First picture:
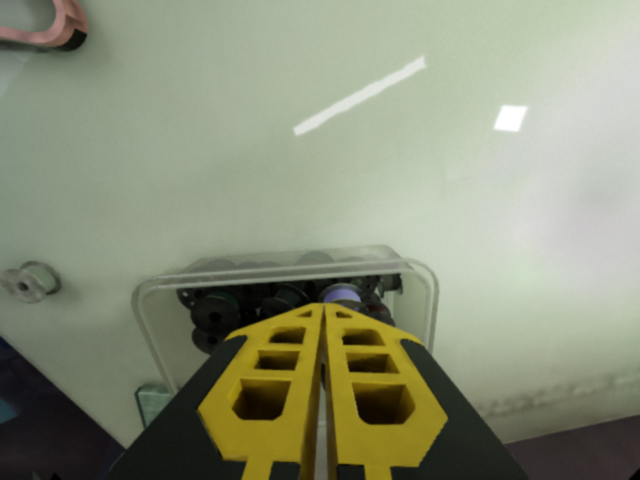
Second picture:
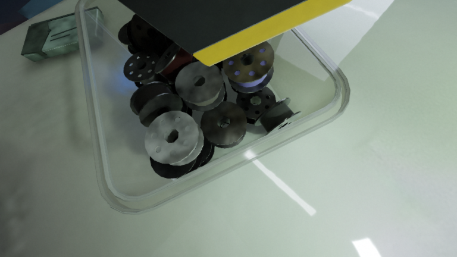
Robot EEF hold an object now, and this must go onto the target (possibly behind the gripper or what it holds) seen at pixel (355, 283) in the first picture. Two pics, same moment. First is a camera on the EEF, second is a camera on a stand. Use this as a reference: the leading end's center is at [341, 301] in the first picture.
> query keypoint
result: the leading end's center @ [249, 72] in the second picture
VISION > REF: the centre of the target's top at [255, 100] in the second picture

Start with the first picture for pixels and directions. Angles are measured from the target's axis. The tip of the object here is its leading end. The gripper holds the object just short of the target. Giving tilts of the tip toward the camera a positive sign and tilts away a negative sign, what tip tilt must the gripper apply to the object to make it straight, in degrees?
-11°
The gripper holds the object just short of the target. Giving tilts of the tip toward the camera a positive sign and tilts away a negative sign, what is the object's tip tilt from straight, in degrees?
+11°
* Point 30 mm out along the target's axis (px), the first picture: [366, 325]
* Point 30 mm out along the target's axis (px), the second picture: [264, 55]
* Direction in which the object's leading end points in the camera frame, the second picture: [0.26, 0.24, 0.94]
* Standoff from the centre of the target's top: 14 mm
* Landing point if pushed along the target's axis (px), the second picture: [248, 89]
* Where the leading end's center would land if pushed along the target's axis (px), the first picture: [339, 284]
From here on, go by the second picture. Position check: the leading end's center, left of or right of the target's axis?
Left
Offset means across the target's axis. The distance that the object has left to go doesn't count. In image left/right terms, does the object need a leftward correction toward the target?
No
